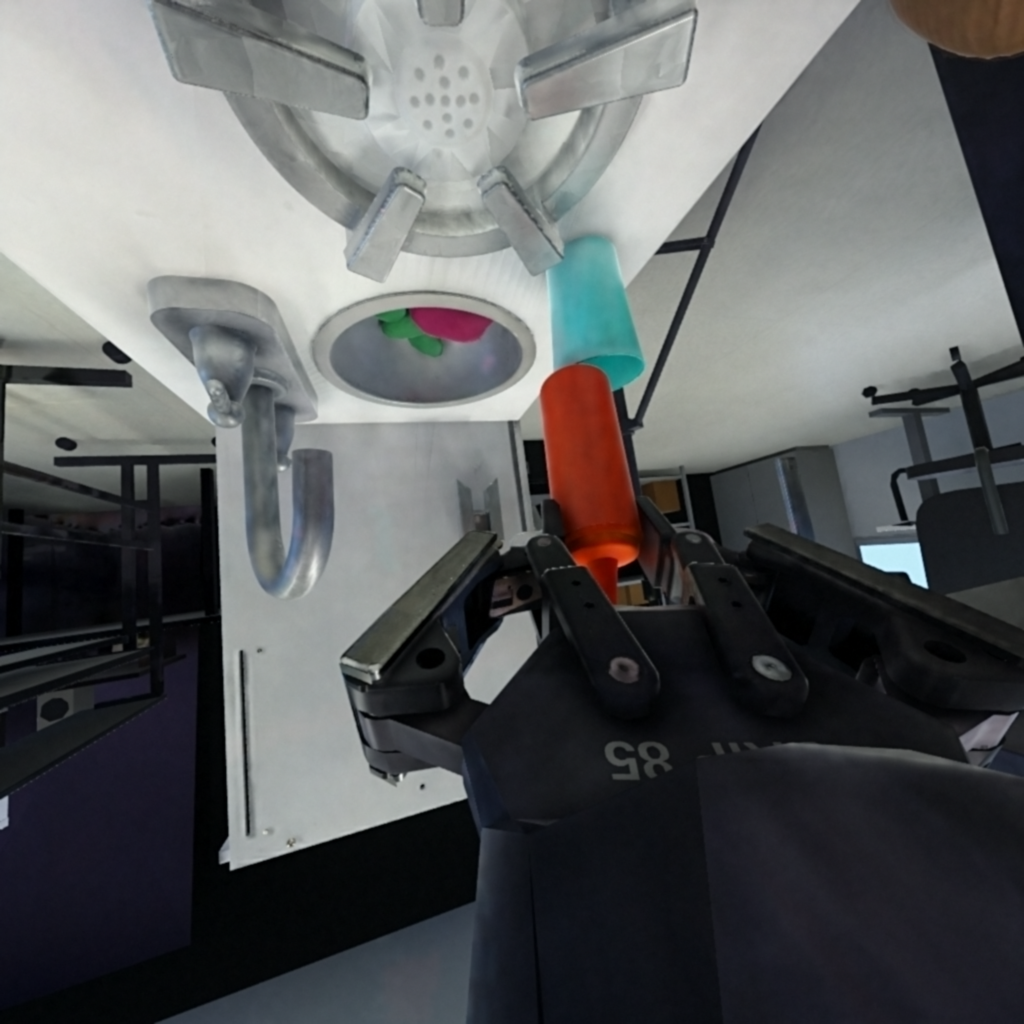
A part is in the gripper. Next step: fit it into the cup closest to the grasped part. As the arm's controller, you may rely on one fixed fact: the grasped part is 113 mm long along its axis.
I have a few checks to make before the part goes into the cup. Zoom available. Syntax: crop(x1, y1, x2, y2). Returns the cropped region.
crop(350, 260, 740, 650)
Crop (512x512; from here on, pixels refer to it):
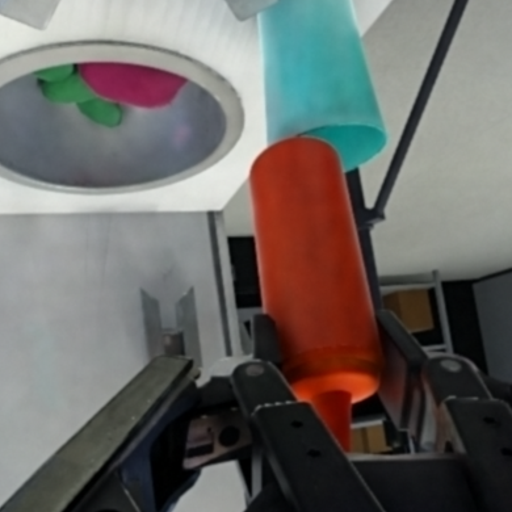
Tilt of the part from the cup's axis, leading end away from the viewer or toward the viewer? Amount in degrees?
away, 23 degrees
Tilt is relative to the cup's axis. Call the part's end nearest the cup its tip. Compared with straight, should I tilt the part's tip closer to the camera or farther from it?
Closer to the camera.
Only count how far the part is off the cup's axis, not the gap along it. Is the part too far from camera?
No
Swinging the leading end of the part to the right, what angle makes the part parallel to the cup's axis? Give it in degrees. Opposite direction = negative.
1
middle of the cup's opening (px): (326, 154)
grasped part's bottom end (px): (294, 171)
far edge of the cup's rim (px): (328, 175)
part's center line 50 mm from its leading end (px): (311, 278)
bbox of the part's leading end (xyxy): [248, 134, 340, 203]
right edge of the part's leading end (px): (341, 160)
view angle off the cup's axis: 67 degrees
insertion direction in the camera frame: [-0.12, -0.99, 0.11]
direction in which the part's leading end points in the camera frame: [-0.04, -0.88, 0.48]
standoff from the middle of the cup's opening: 1.0 cm
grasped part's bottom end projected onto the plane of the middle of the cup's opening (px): (290, 148)
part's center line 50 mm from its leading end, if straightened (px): (313, 297)
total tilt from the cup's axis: 23 degrees
